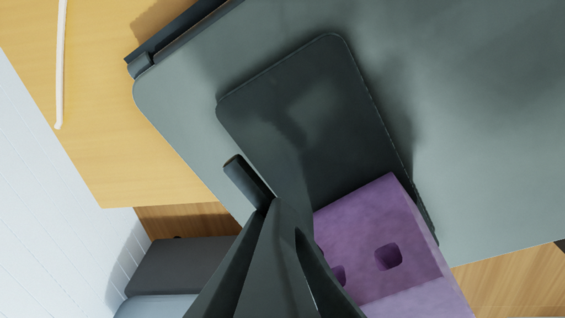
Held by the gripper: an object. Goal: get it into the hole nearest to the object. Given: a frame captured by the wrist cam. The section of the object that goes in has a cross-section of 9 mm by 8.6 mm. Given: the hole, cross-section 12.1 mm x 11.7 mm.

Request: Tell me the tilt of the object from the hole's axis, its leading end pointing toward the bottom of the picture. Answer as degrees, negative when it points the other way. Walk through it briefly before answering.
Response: Leading end at [317, 261]
50 mm back along its center line: [247, 180]
If it were straight, that would be at [242, 191]
The difference has a component of 11.7 px toward the top of the picture
At about 2.52 px/mm, that's 11.7 / 2.52 = 4.6 mm
Its rear end leans asin(4.6 / 50) = 5° that way, so its leading end points toward the bottom of the picture
Final answer: +5
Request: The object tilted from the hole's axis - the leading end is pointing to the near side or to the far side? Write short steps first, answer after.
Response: If it were straight, the object would be seen about 49° from end-on
It's seen about 57° from end-on
Its rear end leans 57 - 49 = 8° to the far side, so its leading end points to the near side
Final answer: Near side
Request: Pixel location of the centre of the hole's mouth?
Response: [334, 278]
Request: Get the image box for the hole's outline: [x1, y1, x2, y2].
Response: [324, 265, 346, 292]
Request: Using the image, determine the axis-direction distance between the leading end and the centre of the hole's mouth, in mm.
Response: 14.3
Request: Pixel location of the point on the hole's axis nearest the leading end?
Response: [317, 262]
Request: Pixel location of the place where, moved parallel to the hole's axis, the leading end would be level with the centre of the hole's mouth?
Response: [334, 277]
